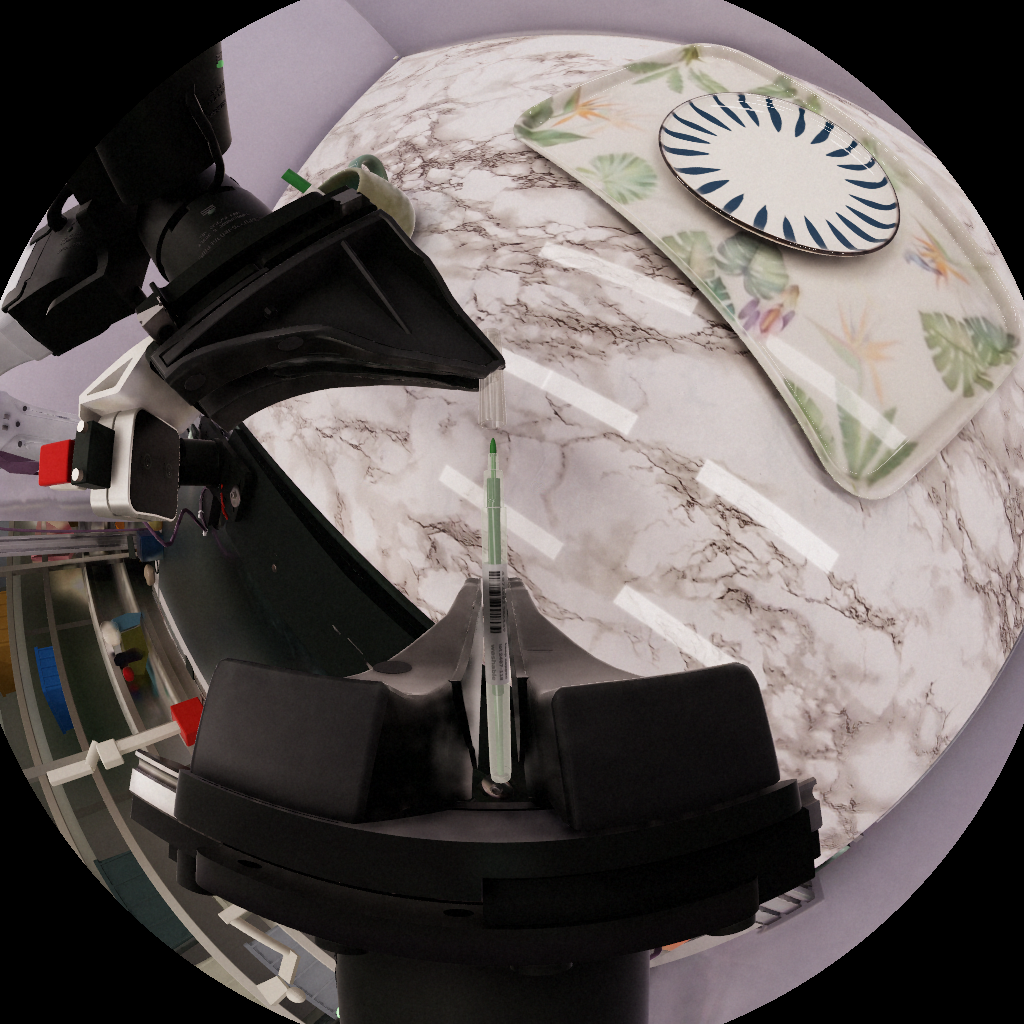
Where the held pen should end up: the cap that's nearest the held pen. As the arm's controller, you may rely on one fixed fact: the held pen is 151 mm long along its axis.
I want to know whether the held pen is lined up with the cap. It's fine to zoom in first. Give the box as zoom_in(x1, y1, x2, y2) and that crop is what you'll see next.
zoom_in(430, 390, 540, 500)
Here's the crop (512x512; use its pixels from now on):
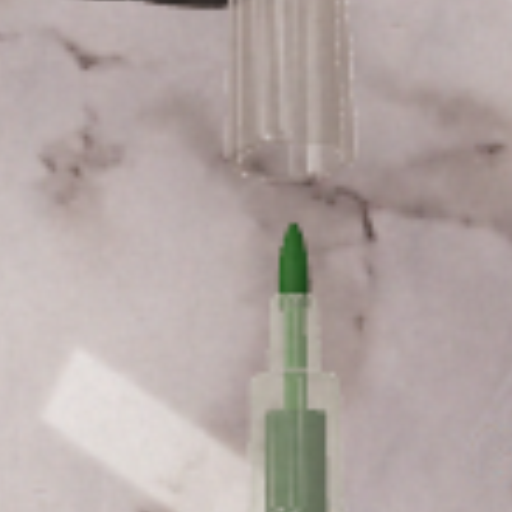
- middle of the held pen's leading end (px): [293, 222]
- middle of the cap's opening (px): [292, 160]
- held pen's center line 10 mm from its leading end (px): [294, 340]
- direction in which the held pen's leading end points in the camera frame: [-0.02, -1.00, 0.00]
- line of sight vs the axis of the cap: 71°
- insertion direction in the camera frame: [-0.05, -0.99, 0.10]
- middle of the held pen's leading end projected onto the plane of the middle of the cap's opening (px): [291, 181]
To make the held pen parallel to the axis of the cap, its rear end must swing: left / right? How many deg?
2° right
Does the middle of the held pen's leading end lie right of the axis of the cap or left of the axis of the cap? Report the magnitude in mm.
0 mm
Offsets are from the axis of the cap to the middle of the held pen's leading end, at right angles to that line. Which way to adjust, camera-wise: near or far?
Near.
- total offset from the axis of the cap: 6 mm
